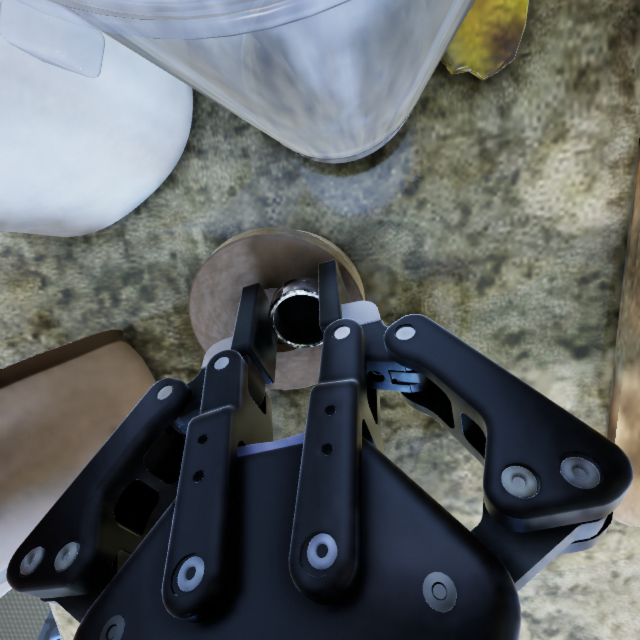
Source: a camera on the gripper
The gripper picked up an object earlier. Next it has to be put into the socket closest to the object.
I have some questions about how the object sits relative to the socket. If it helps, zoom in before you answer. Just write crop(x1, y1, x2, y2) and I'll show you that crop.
crop(170, 210, 400, 440)
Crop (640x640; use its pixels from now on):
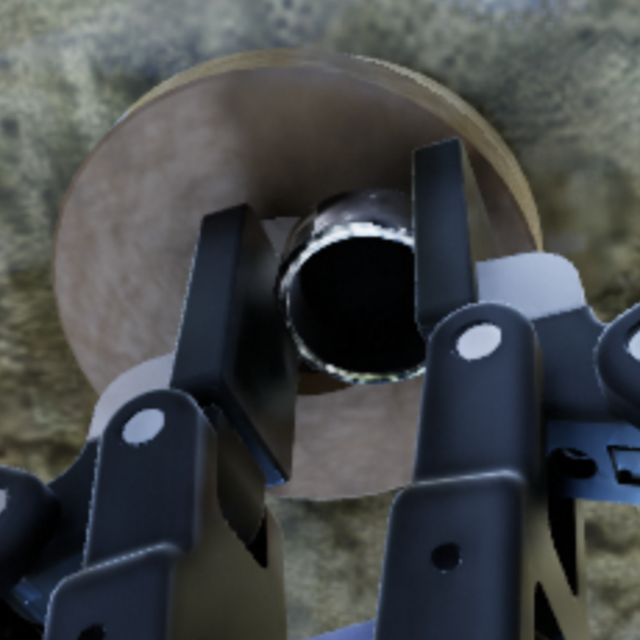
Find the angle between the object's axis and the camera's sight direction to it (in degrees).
30°
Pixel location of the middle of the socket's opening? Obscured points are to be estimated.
(296, 311)
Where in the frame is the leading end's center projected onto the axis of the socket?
(294, 319)
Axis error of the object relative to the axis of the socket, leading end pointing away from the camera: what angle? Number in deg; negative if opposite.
-2
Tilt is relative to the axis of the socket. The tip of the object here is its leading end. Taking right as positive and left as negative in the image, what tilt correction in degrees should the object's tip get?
3°
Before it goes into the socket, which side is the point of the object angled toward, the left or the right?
It's angled toward the left.
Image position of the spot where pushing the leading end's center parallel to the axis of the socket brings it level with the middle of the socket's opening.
(374, 261)
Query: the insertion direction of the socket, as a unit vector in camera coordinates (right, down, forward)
[0.05, -0.50, 0.87]
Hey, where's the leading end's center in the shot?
(372, 269)
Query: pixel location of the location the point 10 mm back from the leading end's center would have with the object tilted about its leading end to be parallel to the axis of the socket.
(366, 301)
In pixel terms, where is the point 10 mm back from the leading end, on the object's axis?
(369, 304)
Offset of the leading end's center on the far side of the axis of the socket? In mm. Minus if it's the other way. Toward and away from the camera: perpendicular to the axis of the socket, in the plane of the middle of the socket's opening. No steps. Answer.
-12.3
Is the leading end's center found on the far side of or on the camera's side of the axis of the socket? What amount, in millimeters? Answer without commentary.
Camera's side, 12.3 mm
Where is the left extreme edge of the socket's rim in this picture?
(195, 286)
